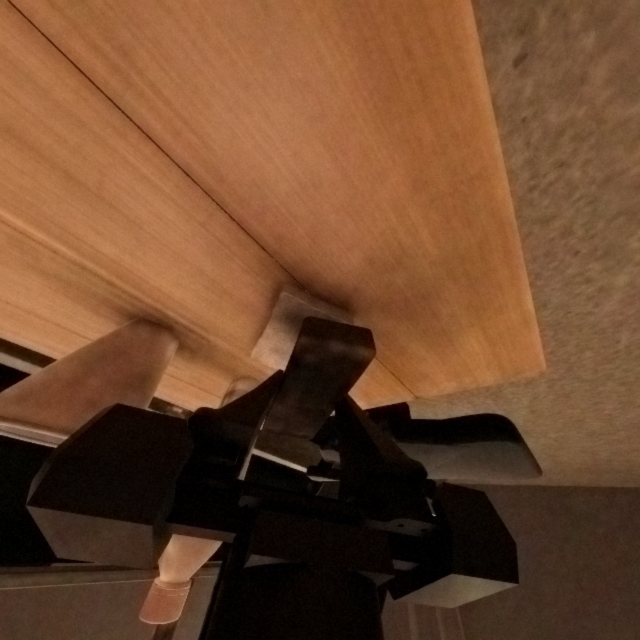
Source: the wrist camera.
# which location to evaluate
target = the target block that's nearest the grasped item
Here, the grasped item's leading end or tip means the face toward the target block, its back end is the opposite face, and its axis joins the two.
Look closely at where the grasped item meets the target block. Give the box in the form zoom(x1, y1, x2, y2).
zoom(210, 210, 450, 450)
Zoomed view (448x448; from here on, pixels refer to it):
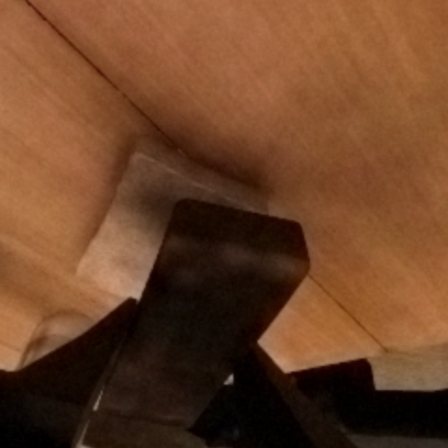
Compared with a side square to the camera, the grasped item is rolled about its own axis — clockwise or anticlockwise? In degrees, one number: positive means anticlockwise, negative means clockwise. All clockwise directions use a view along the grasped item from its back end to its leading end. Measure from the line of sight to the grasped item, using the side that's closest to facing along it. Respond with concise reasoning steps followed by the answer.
Across its leading end, its midline runs from [139, 293] to [237, 323]
Square to the camera, that would run from [138, 302] to [241, 314]
So it's rolled about 14° clockwise
=> -14
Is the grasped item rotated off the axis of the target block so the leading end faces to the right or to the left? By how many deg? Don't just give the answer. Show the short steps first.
Leading end at [189, 308]
20 mm back along its center line: [185, 344]
If it were straight, that would be at [183, 349]
The difference has a component of 0.7 px to the right
At about 2.28 px/mm, that's 0.7 / 2.28 = 0.3 mm
Its back end leans asin(0.3 / 20) = 1° that way, so its leading end points to the left
=> Left, 1°
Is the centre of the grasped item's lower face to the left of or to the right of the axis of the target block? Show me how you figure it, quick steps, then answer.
Leading end at [189, 308], target block at [156, 254]
Gap along the axis ≈ 31.7 mm
Pushed straight on, it lands at [198, 256]
Its miss has a component of 41.1 px to the right
Scale that way ≈ 1.82 px/mm
Offset = 41.1 / 1.82 = 22.6 mm
=> Right
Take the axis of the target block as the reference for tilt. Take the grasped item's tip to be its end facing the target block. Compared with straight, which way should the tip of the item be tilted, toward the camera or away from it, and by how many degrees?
Toward the camera, 11°
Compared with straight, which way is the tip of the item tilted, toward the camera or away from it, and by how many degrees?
Away from the camera, 11°
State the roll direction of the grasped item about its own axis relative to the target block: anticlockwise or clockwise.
Anticlockwise
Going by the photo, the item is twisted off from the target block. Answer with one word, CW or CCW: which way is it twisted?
CCW
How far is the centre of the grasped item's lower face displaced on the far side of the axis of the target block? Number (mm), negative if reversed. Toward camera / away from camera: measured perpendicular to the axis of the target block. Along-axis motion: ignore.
-6.0
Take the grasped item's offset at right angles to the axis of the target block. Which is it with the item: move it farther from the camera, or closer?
Move it farther from the camera, 6.0 mm.
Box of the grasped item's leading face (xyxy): [114, 197, 291, 381]
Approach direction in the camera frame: [0.11, -0.69, 0.72]
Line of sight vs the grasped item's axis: 49°
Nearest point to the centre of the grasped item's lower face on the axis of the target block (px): [142, 305]
